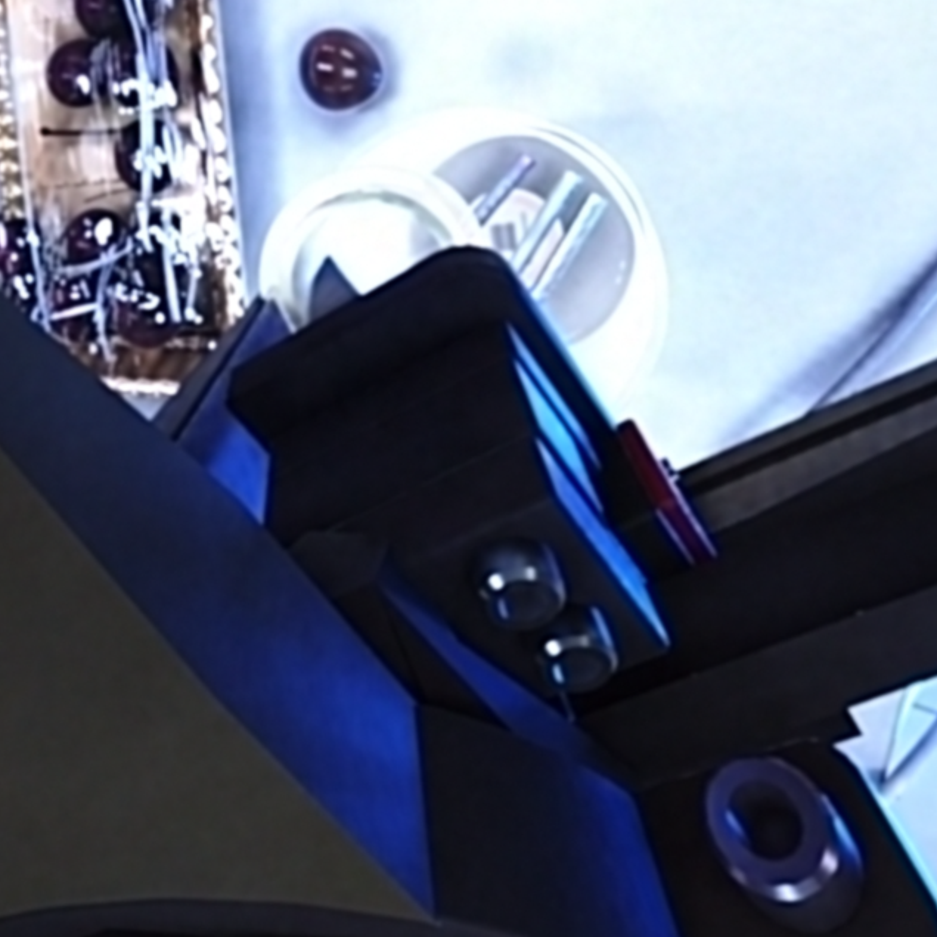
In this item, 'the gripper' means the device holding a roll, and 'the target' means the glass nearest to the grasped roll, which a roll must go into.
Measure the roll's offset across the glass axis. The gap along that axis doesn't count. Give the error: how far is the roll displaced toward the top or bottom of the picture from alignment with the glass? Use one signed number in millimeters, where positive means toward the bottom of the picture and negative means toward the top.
-7 mm
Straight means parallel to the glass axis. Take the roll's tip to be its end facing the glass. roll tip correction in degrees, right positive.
11
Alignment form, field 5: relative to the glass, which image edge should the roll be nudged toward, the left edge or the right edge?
Right edge
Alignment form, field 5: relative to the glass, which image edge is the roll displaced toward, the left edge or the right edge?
Left edge
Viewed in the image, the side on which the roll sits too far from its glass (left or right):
Left
